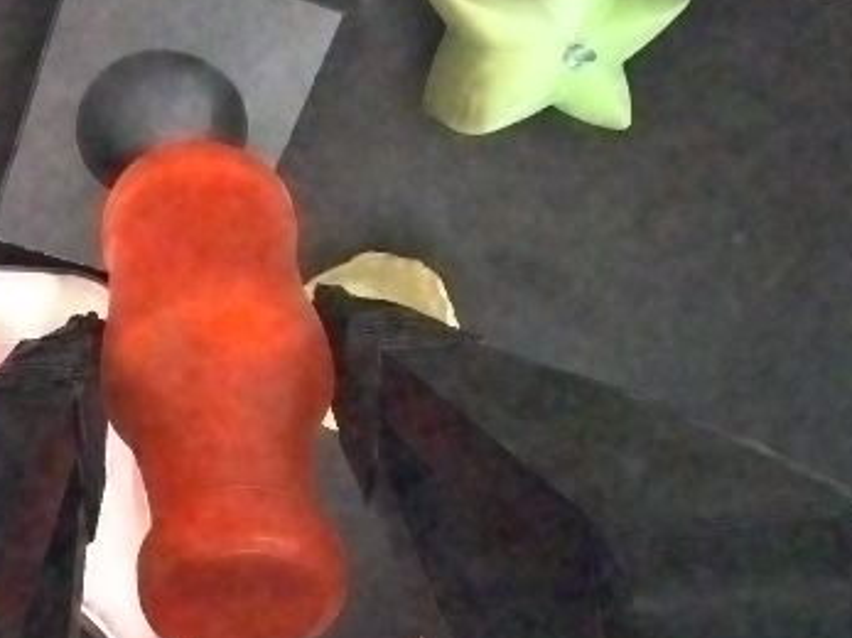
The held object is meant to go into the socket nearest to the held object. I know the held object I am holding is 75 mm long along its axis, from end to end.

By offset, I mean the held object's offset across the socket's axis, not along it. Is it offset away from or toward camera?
Away

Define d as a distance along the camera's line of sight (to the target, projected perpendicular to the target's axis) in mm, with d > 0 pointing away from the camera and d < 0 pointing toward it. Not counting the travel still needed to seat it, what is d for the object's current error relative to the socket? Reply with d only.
3.2

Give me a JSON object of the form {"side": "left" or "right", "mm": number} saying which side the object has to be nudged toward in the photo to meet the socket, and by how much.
{"side": "left", "mm": 4.7}
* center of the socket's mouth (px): [161, 130]
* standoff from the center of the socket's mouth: 29.8 mm

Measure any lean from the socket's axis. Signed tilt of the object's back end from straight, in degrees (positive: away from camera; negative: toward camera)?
+3.8°
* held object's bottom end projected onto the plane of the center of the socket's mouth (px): [188, 144]
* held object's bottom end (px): [197, 218]
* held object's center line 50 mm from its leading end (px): [226, 434]
